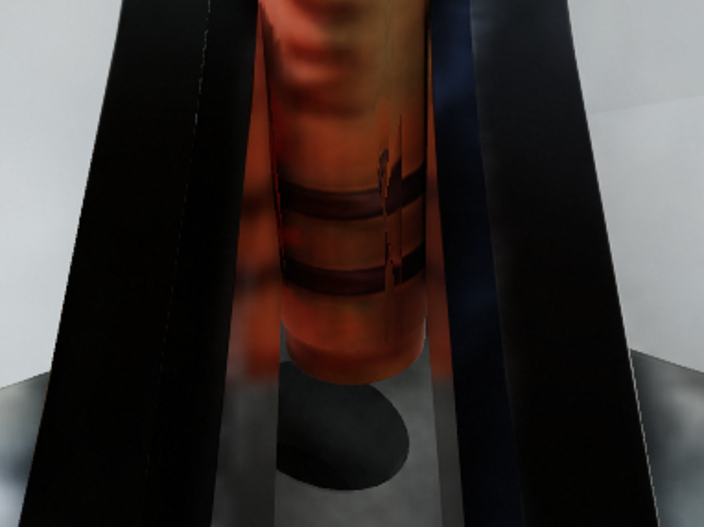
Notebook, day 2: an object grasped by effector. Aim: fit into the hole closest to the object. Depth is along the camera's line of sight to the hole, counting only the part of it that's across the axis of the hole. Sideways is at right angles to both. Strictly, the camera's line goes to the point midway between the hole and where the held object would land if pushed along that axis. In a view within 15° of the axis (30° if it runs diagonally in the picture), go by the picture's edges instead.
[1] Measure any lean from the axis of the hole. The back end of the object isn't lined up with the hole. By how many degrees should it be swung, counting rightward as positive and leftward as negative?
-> +18.6°
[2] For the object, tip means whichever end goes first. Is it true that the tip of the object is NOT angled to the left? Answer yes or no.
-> yes
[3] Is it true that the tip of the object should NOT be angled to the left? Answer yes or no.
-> no
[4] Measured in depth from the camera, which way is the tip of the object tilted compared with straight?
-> Away from the camera
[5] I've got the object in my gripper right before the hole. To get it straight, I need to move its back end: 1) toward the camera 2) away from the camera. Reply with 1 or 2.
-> 2
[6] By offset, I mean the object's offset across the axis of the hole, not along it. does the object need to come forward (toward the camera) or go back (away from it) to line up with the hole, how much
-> forward, 2.0 mm
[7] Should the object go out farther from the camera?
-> No
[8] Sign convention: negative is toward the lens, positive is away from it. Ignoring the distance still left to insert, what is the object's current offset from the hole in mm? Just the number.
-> 2.0
